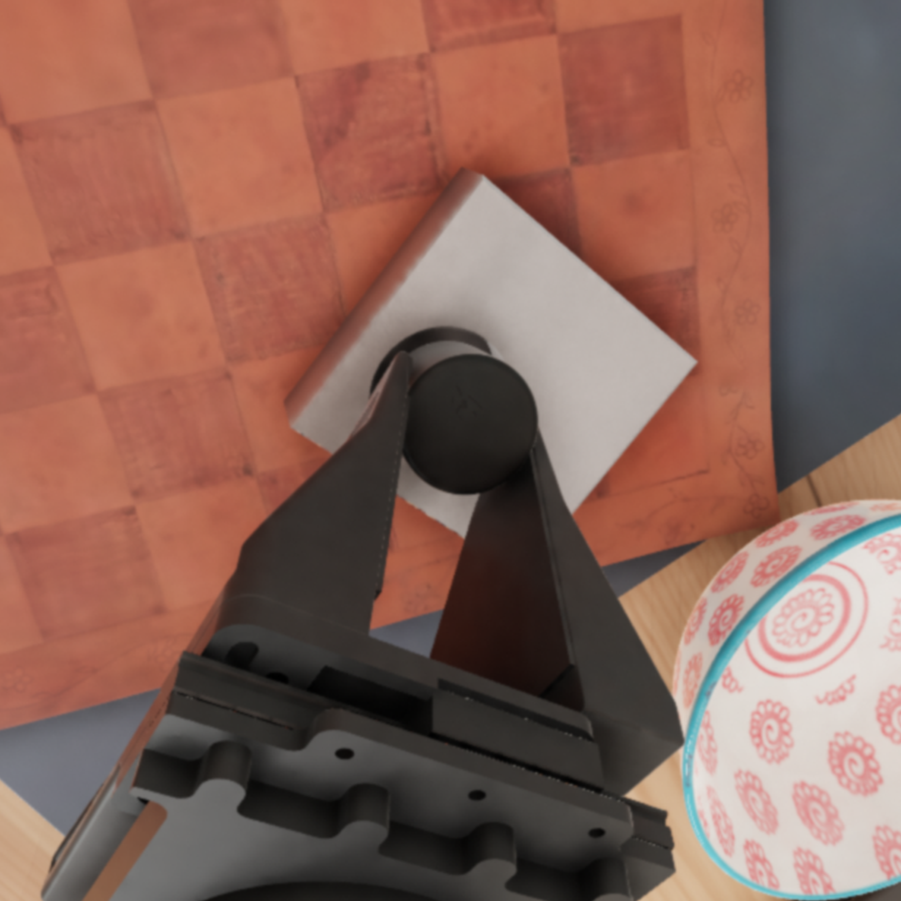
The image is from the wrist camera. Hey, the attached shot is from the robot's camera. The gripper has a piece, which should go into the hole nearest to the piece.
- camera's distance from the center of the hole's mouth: 21.8 cm
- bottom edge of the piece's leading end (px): (448, 466)
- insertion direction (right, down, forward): [-0.27, -0.36, 0.89]
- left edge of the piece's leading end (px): (381, 410)
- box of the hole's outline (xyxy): [369, 326, 511, 465]

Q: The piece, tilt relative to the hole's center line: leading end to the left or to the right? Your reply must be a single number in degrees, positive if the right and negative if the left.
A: +1

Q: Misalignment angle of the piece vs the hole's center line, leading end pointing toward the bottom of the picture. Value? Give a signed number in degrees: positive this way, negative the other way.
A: +8

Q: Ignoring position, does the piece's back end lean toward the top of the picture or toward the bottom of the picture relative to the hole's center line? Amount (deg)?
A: 8° up
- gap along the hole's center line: 4.5 mm
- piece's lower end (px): (445, 404)
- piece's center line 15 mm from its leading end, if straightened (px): (462, 427)
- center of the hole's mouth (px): (441, 397)
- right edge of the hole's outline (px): (511, 391)
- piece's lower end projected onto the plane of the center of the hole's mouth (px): (440, 398)
